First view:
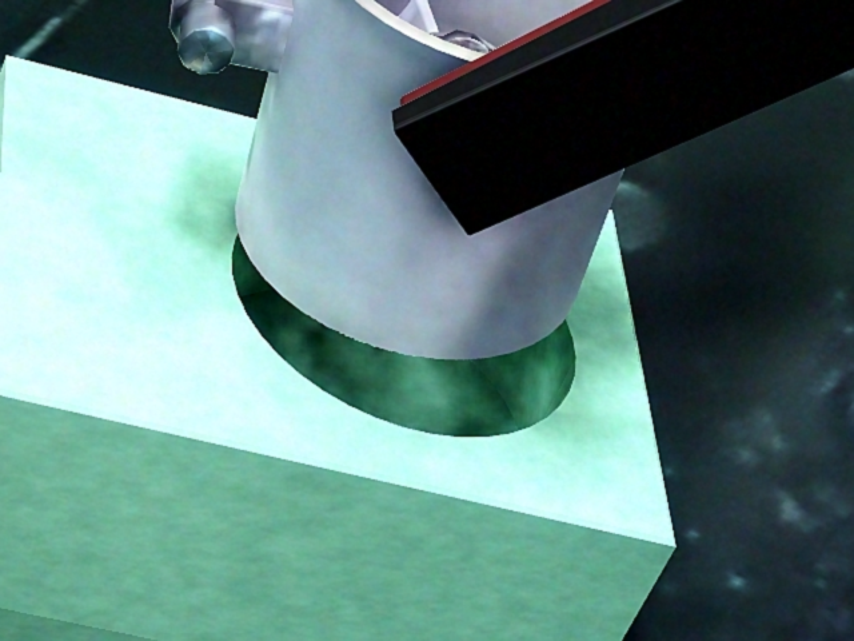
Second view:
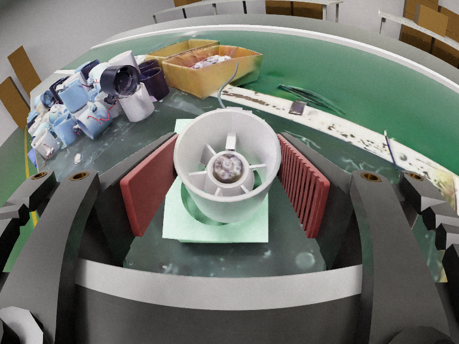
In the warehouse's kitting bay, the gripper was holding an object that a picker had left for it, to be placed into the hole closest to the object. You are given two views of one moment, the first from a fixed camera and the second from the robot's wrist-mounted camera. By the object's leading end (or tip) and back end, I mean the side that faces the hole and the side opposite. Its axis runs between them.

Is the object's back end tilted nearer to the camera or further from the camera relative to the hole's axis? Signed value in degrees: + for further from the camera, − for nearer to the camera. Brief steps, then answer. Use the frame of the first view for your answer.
If it were straight, the object would be seen about 55° from end-on
It's seen about 53° from end-on
Its back end leans 55 - 53 = 2° nearer to the camera, so its leading end points further from the camera
Answer: -2

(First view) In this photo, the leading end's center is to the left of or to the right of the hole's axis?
left

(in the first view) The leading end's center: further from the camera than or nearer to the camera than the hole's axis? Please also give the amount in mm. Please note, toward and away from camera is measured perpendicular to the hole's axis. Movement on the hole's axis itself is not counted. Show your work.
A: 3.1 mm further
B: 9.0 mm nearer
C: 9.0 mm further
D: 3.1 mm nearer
The first view: leading end at (407, 243), hole at (405, 307)
The second view: leading end at (228, 186), hole at (216, 189)
Let g be the gap along the axis, d the offset away from the first view's camera, and s the offset to the right in the first view
s ≈ -4.0 mm
In the first view it looks 9.2 mm out along the axis: 0.81 g + 0.59 d = 9.2
In the second view it looks -1.4 mm out along the axis: 0.25 g - 0.62 d - 0.74 s = -1.4
Solving: g = 4.8 mm, d = 9.0 mm
Answer: C

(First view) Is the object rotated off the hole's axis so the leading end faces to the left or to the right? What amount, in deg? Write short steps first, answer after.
Leading end at (407, 243)
30 mm back along its center line: (455, 92)
If it were straight, that would be at (476, 97)
The difference has a component of 21.0 px to the left
At about 6.57 px/mm, that's 21.0 / 6.57 = 3.2 mm
Its back end leans asin(3.2 / 30) = 6° that way, so its leading end points to the right
Answer: right, 6 degrees

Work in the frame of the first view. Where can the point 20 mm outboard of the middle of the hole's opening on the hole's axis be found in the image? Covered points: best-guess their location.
(451, 211)

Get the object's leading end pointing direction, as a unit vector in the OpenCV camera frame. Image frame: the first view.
[-0.25, 0.75, 0.61]

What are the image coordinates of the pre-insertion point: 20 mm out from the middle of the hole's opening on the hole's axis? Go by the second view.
(213, 182)

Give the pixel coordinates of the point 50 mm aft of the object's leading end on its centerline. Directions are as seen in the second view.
(227, 153)

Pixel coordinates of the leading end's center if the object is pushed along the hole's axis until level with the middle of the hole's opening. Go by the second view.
(228, 188)

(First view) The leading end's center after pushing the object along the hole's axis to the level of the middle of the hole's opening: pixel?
(397, 266)

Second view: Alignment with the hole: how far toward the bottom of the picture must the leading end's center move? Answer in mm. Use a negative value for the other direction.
+0.5

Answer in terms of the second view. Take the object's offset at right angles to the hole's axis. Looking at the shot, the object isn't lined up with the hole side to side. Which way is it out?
Right

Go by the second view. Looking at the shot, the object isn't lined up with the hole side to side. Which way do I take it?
Left
